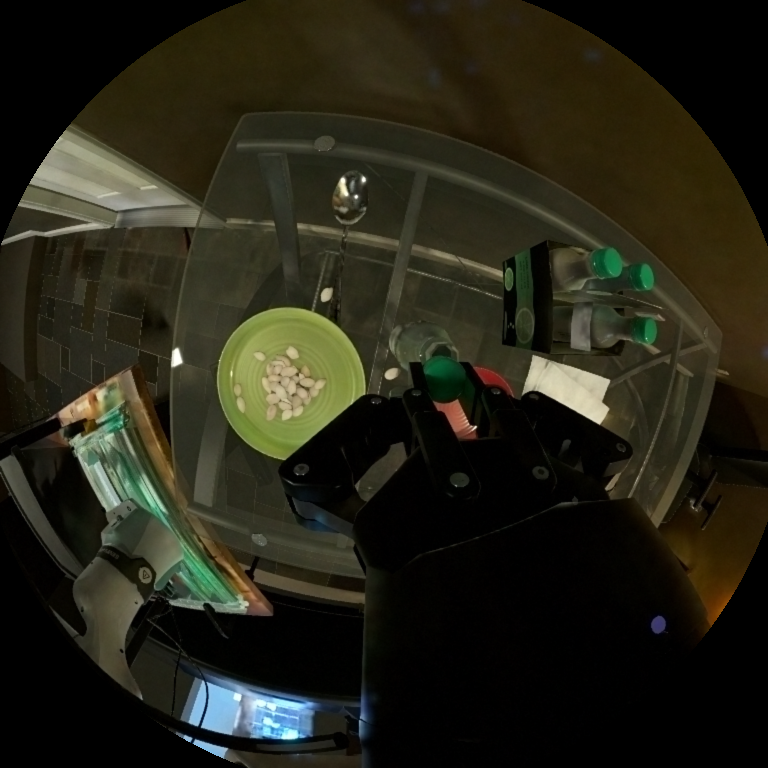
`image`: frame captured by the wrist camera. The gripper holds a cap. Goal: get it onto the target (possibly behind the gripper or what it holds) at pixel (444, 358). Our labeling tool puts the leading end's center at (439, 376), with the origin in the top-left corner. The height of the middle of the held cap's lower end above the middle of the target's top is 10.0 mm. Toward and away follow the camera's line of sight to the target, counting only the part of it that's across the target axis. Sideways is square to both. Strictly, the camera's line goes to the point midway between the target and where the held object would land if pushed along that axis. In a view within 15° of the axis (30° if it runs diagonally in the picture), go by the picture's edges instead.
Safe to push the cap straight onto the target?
Not yet. Swing the cap's rear end 4° further from the camera, pivoting on its leading end. Move the cap 11.0 mm toward the top of the picture. Then slide it straight on.
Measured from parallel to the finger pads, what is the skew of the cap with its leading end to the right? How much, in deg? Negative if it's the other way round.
1
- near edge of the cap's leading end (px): (421, 365)
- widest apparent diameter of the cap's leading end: 43 px
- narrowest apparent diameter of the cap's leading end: 41 px
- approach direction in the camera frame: [-0.05, -0.21, 0.98]
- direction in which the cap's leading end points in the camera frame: [0.01, -0.18, 0.98]
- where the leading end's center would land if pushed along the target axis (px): (436, 373)
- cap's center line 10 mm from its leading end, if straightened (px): (444, 380)
